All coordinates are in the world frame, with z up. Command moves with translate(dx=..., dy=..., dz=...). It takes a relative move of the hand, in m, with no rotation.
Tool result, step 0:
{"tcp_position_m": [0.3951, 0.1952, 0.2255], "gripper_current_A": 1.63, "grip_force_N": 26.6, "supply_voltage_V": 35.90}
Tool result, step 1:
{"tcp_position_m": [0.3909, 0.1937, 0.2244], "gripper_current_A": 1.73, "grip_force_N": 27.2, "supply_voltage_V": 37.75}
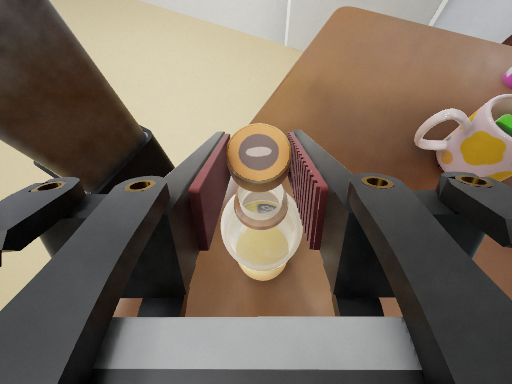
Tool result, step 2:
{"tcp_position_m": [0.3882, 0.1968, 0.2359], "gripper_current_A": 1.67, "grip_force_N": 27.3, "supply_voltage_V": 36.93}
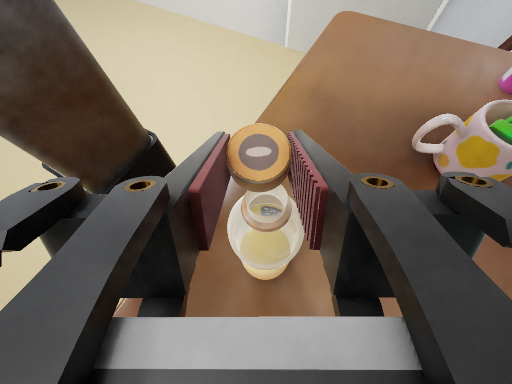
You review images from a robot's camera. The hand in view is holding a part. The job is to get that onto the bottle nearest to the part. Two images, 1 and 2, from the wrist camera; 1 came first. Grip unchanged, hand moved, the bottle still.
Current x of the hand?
0.3882 m
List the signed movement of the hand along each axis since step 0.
[-0.0069, 0.0016, 0.0104]
